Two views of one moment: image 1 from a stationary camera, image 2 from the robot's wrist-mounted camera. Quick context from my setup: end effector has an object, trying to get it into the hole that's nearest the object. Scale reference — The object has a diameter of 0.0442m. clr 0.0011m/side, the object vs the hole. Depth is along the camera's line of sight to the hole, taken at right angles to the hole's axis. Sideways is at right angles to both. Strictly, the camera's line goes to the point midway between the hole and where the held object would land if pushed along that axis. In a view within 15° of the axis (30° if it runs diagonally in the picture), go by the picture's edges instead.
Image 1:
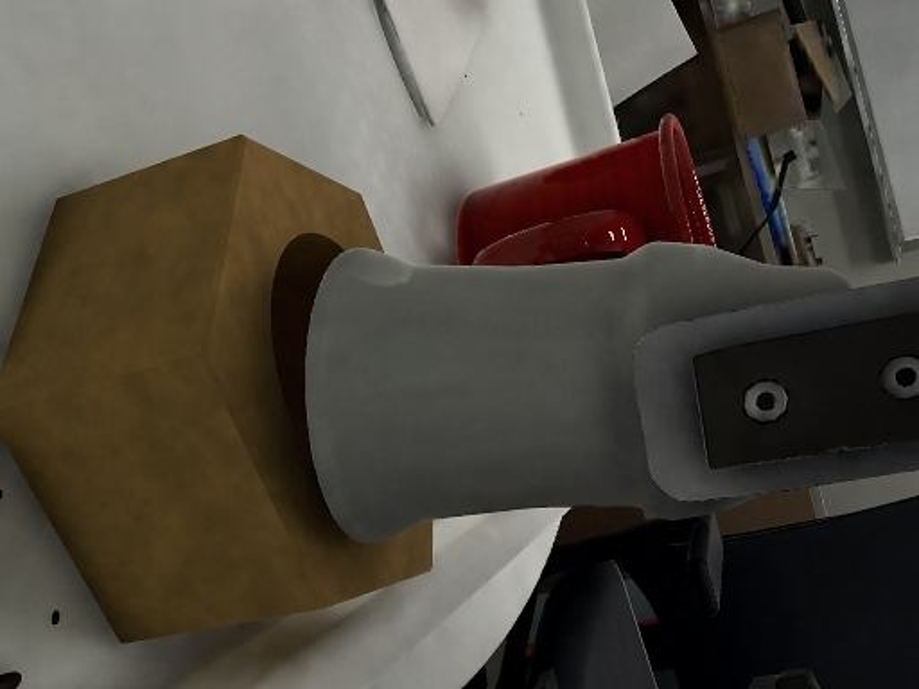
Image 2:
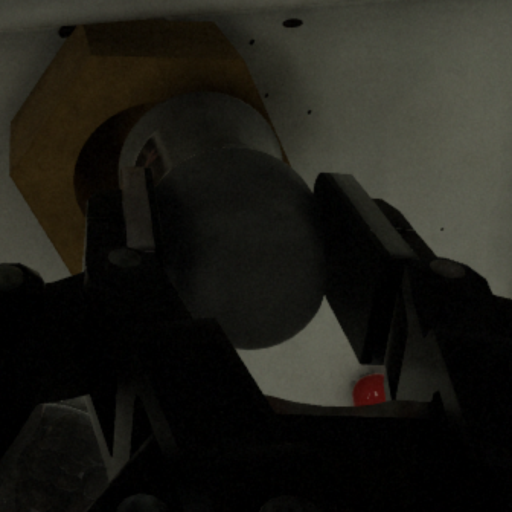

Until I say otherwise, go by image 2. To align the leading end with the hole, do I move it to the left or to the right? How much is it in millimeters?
left, 11.9 mm

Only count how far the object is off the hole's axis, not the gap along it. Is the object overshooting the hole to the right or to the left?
right

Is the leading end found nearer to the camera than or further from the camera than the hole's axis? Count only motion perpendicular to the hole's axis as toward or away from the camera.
nearer

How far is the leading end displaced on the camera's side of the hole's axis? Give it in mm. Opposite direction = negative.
1.0

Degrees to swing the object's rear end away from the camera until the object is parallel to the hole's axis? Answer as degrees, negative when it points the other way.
11

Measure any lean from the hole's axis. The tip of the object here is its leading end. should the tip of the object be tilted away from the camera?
no

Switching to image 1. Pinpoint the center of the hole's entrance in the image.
(347, 369)

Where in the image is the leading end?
(360, 394)

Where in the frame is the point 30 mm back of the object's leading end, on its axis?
(556, 385)

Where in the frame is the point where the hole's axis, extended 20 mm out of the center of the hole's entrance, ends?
(459, 340)

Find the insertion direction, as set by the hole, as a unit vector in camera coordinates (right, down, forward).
[-0.92, 0.23, 0.31]

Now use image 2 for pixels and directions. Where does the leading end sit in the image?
(199, 170)

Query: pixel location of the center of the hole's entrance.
(155, 178)

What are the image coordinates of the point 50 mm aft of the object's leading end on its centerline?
(233, 243)

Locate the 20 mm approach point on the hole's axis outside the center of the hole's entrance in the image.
(168, 215)

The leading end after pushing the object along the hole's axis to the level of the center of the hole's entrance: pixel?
(194, 159)

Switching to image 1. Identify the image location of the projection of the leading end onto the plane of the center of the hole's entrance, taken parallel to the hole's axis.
(324, 403)
